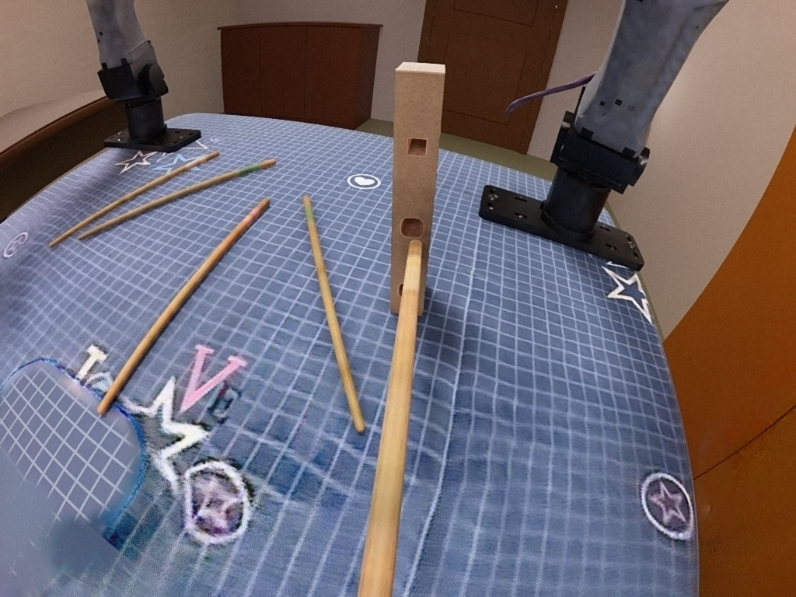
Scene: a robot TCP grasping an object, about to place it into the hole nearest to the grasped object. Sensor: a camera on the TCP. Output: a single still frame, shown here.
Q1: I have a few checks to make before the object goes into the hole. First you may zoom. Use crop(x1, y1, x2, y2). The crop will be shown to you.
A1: crop(370, 200, 470, 300)
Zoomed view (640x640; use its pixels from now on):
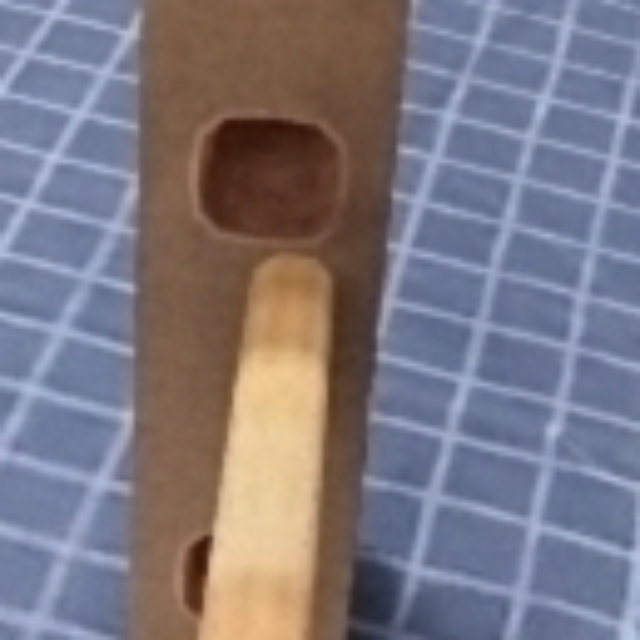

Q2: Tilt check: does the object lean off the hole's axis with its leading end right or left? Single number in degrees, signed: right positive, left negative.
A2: 0

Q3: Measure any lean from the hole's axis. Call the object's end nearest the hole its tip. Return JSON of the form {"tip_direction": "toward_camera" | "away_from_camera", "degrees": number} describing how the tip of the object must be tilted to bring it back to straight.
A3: {"tip_direction": "toward_camera", "degrees": 12}

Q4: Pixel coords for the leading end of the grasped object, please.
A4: [293, 284]

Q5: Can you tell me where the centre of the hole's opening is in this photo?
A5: [269, 179]

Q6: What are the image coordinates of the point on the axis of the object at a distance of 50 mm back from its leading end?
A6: [259, 594]

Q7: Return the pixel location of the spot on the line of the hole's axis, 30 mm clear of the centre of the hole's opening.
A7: [238, 382]

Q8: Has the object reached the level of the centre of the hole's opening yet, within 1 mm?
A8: No

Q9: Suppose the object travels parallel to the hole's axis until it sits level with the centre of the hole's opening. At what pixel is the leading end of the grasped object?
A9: [306, 180]
